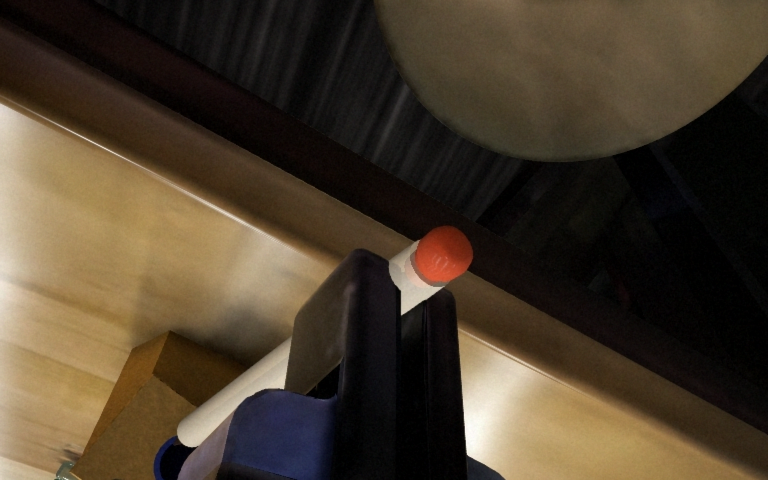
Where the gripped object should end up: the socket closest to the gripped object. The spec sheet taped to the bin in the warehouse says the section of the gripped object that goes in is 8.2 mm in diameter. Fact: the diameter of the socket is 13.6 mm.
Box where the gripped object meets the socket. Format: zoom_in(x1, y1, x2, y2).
zoom_in(120, 350, 250, 480)
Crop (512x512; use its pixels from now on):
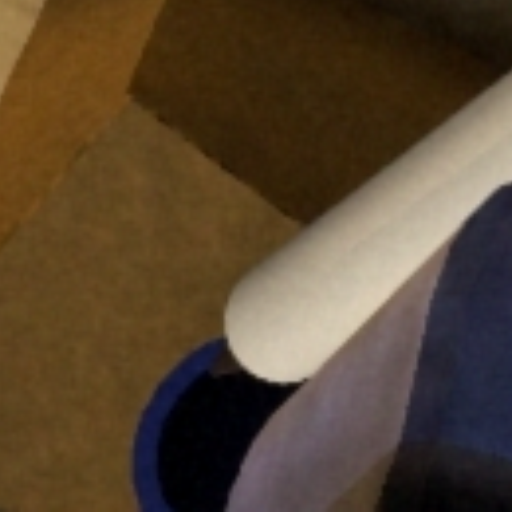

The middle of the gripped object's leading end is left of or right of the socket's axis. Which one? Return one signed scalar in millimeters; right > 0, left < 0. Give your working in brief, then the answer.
Leading end at [214, 370], socket at [254, 449]
Gap along the axis ≈ 3.4 mm
Pushed straight in, it lands at [210, 369]
Its miss has a component of 51.5 px left
Scale that way ≈ 14.38 px/mm
Offset = 51.5 / 14.38 = 3.6 mm
So: -3.6

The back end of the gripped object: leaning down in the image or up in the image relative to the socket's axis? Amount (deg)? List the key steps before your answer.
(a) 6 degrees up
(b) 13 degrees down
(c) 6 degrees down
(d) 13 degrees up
Leading end at [214, 370]
50 mm back along its center line: [482, 181]
If it were straight, that would be at [280, 390]
The difference has a component of 210.1 px up in the image
At about 18.97 px/mm, that's 210.1 / 18.97 = 11.1 mm
Its back end leans asin(11.1 / 50) = 13° that way, so its leading end points down in the image
So: d

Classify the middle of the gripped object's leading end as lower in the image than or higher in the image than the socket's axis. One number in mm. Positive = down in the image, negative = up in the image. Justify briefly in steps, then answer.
Leading end at [214, 370], socket at [254, 449]
Gap along the axis ≈ 3.4 mm
Pushed straight in, it lands at [210, 369]
Its miss has a component of 81.2 px up in the image
Scale that way ≈ 14.6 px/mm
Offset = 81.2 / 14.6 = 5.6 mm
So: -5.6

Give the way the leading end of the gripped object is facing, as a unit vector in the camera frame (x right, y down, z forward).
[-0.55, 0.45, 0.71]
